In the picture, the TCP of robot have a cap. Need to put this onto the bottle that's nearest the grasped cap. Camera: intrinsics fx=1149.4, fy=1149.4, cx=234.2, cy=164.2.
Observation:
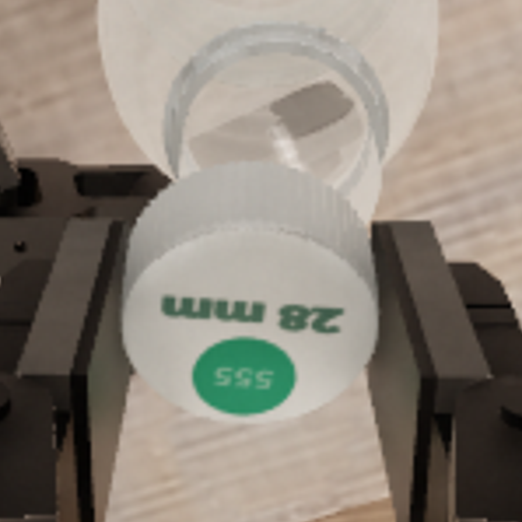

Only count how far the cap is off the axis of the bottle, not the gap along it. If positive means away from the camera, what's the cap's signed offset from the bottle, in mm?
+7.6 mm
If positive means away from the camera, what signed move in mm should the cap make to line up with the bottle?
-7.6 mm
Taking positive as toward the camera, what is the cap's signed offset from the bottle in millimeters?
-7.6 mm
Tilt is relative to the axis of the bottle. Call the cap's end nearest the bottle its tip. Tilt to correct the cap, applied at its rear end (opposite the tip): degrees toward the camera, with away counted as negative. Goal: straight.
7°
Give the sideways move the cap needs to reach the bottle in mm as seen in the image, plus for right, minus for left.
+4.4 mm
